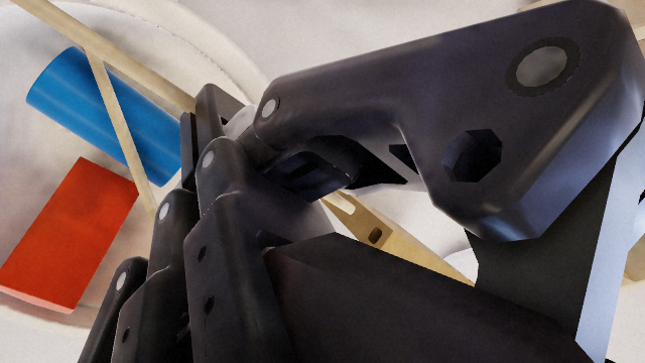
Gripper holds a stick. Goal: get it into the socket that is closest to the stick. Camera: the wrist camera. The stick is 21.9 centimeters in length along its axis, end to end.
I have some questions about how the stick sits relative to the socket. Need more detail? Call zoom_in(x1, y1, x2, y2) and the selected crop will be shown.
zoom_in(320, 160, 430, 270)
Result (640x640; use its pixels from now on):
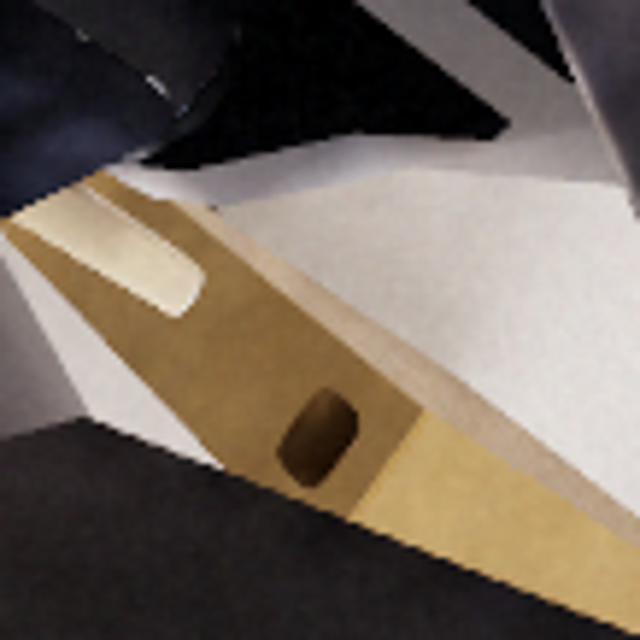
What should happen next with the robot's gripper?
Swing the stick's back end 8 deg further from the camera, pivoting on its leading end. Shift the stick 3.5 mm toward the bottom of the picture and 2.5 mm further from the camera. Then slide it straight in.
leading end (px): [176, 283]
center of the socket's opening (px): [318, 438]
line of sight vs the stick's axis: 54 deg
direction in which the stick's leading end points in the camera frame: [0.71, 0.47, 0.51]
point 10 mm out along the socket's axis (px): [210, 369]
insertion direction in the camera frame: [0.77, 0.51, 0.39]
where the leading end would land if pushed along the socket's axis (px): [363, 405]
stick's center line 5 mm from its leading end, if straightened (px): [117, 245]
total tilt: 8 deg
